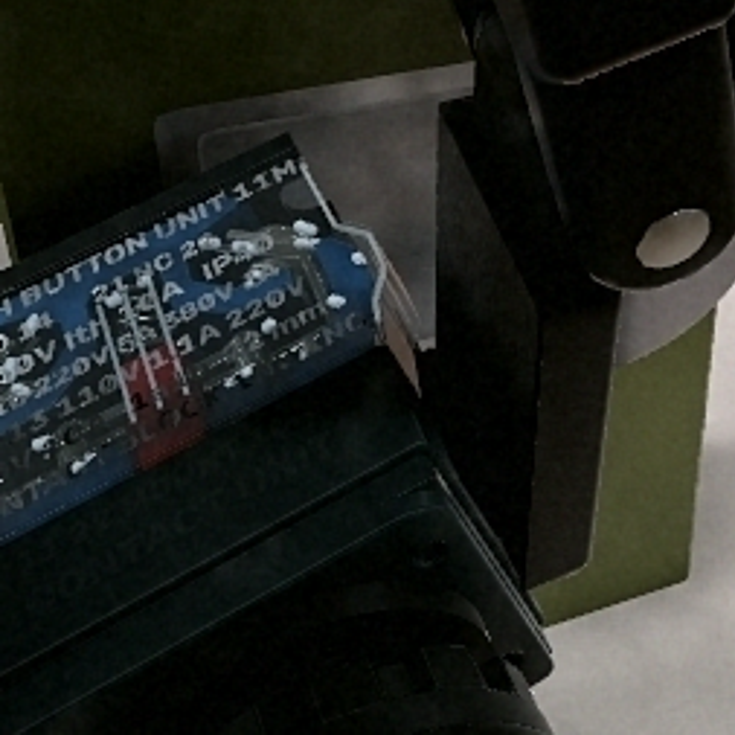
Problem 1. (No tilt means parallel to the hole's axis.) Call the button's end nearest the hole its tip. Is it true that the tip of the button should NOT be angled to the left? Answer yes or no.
yes

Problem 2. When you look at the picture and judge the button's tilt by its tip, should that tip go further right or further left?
The tip should go further right.

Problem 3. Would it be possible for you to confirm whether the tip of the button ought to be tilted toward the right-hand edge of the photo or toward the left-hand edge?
It ought to be tilted toward the right-hand edge.

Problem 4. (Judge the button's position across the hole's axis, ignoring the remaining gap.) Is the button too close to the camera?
Yes.

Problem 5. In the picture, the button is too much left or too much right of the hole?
Too much left

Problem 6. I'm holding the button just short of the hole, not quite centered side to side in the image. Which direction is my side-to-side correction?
Rightward.

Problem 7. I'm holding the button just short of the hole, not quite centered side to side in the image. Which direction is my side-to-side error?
Leftward.

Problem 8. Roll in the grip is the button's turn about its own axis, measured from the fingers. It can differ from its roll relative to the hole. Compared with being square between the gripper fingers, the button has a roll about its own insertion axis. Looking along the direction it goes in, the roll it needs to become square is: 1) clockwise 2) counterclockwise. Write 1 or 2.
1

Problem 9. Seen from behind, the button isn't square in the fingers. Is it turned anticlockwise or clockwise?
anticlockwise

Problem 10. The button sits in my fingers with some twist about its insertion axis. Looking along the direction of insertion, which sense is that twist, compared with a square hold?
Counterclockwise

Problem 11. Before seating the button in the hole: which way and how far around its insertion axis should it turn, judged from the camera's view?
clockwise 19°

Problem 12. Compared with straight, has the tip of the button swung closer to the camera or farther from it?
closer

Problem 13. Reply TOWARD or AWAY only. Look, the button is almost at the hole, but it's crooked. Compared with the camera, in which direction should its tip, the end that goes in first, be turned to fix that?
AWAY

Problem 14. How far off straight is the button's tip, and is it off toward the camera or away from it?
2°, toward the camera
